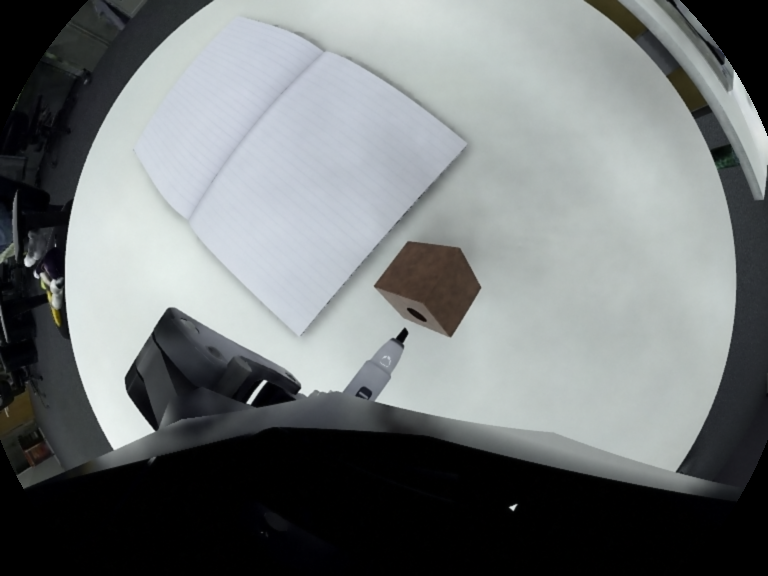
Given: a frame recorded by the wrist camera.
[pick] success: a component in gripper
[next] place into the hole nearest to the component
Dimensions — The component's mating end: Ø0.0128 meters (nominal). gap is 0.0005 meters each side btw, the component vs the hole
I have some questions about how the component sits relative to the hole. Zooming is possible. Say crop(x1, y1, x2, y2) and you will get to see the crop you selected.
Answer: crop(350, 260, 480, 390)
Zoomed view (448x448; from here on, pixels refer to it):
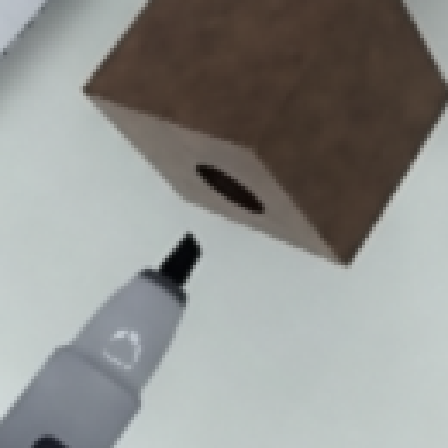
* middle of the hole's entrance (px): (230, 189)
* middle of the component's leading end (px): (196, 240)
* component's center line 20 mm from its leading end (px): (125, 340)
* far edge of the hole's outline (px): (224, 197)
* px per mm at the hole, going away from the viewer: 1.5
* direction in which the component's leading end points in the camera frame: [0.58, -0.74, 0.34]
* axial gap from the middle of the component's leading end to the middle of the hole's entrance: 11.1 mm
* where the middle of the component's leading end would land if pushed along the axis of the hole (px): (234, 186)
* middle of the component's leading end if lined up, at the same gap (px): (193, 242)

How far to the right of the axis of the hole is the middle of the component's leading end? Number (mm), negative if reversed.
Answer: 0.3

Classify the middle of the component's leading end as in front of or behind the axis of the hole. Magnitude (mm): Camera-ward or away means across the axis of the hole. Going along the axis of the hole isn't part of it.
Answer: Unclear from this view: probably between 10.0 mm in front and 0.0 mm. A closer look or another angle would help.
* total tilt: 5 degrees
